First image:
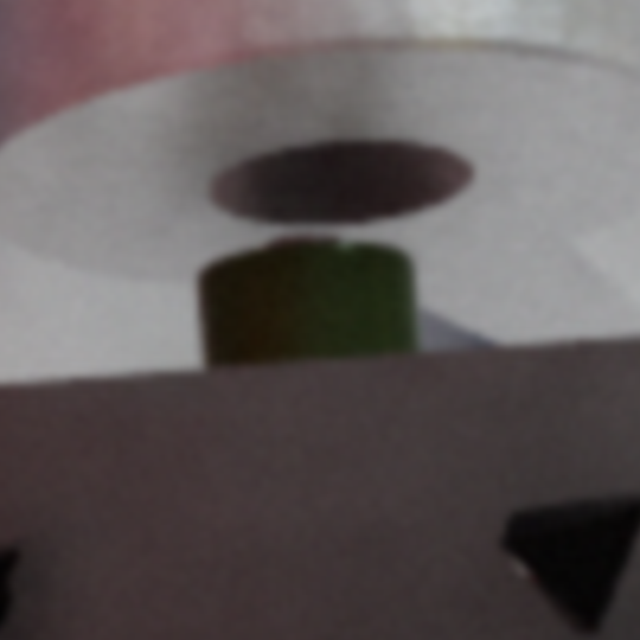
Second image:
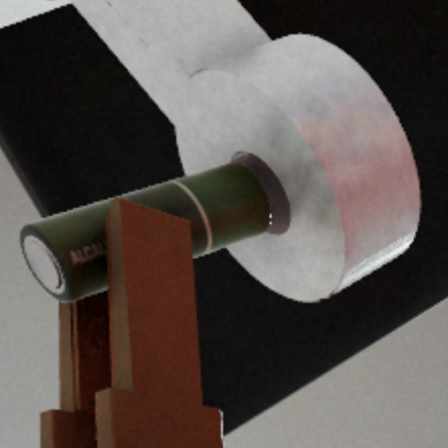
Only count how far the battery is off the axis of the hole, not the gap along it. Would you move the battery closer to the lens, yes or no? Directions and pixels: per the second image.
No
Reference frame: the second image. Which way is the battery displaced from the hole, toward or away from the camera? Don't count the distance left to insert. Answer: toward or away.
toward
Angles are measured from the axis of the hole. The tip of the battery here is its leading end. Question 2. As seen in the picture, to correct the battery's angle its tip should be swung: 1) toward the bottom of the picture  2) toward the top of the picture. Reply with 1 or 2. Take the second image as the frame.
2
